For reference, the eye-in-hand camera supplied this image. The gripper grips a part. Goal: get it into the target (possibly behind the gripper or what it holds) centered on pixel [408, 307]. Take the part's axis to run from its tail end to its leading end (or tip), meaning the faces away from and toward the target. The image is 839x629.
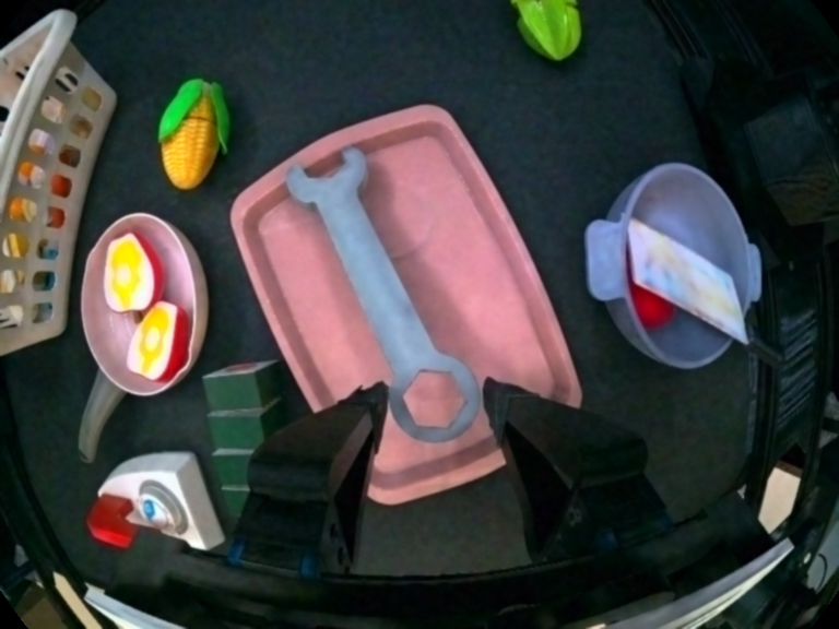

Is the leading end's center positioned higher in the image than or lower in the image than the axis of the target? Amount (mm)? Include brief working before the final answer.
Leading end at [371, 280], target at [408, 307]
Gap along the axis ≈ 25.7 mm
Pushed straight in, it lands at [376, 283]
Its miss has a component of 24.8 px toward the top of the picture
Scale that way ≈ 1.83 px/mm
Offset = 24.8 / 1.83 = 13.6 mm
Final answer: Higher, 13.6 mm
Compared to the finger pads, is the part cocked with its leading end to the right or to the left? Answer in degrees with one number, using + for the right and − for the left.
-1
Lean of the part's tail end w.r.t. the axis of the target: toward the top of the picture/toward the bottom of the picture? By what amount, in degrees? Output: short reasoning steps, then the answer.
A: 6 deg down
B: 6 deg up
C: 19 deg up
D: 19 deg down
Leading end at [371, 280]
10 mm back along its center line: [369, 272]
If it were straight, that would be at [368, 279]
The difference has a component of 7.4 px toward the top of the picture
At about 2.24 px/mm, that's 7.4 / 2.24 = 3.3 mm
Its tail end leans asin(3.3 / 10) = 19° that way, so its leading end points toward the bottom of the picture
Final answer: C
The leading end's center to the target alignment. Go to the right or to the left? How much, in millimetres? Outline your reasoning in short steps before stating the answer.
Leading end at [371, 280], target at [408, 307]
Gap along the axis ≈ 25.7 mm
Pushed straight in, it lands at [376, 283]
Its miss has a component of 32.0 px to the left
Scale that way ≈ 1.83 px/mm
Offset = 32.0 / 1.83 = 17.5 mm
Final answer: Right, 17.5 mm
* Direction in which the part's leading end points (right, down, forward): [-0.04, 0.29, 0.96]
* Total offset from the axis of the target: 22.1 mm
